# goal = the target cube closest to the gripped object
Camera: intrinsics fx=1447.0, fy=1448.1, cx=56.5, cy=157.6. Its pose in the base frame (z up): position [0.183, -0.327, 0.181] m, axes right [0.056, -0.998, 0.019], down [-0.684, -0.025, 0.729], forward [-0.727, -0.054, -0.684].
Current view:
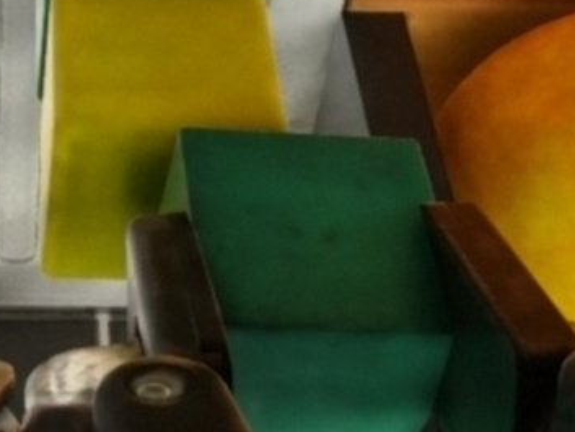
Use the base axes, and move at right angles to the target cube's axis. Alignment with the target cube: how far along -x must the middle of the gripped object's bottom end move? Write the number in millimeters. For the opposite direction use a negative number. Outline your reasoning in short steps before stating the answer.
Move right ≈ -14.5 mm, along [0.21, -0.98, 0.00]
Move farther from the camera ≈ 1.1 mm, along [-0.98, -0.21, 0.00]
x: -14.5 × 0.21 + 1.1 × -0.98 = -4.1 mm
Answer: +4.1

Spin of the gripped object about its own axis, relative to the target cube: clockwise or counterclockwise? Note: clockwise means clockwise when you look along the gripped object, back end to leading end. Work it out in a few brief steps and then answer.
Across its leading end, its midline runs from (159, 205) to (384, 216)
Matched to the target cube, that would run from (158, 210) to (386, 212)
So it's rolled about 3° clockwise
Answer: clockwise

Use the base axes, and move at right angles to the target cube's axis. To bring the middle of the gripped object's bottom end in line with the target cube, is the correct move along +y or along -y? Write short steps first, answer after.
Move right ≈ -14.5 mm, along [0.21, -0.98, 0.00]
Move farther from the camera ≈ 1.1 mm, along [-0.98, -0.21, 0.00]
y: -14.5 × -0.98 + 1.1 × -0.21 = 14.0 mm
Answer: +y

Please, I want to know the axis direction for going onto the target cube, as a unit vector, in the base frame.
[0.00, 0.00, -1.00]

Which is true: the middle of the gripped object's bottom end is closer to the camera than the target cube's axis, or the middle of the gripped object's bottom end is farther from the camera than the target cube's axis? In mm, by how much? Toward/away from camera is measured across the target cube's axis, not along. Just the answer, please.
1.1 mm closer

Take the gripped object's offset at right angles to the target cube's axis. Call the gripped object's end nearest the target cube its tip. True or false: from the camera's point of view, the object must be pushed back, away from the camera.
True

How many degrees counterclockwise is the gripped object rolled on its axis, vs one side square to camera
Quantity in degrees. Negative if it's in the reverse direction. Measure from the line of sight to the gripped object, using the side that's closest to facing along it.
-20
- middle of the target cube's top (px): (158, 214)
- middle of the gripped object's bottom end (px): (273, 211)
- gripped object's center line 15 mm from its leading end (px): (290, 306)
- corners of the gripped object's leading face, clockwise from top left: (179, 124), (418, 137), (354, 287), (141, 278)
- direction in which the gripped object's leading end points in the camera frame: [-0.04, -0.73, 0.68]
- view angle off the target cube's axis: 49 deg
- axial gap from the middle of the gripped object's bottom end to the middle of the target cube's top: 2.6 mm
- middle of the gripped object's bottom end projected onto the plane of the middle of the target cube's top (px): (270, 195)
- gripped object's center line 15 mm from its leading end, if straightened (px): (288, 306)
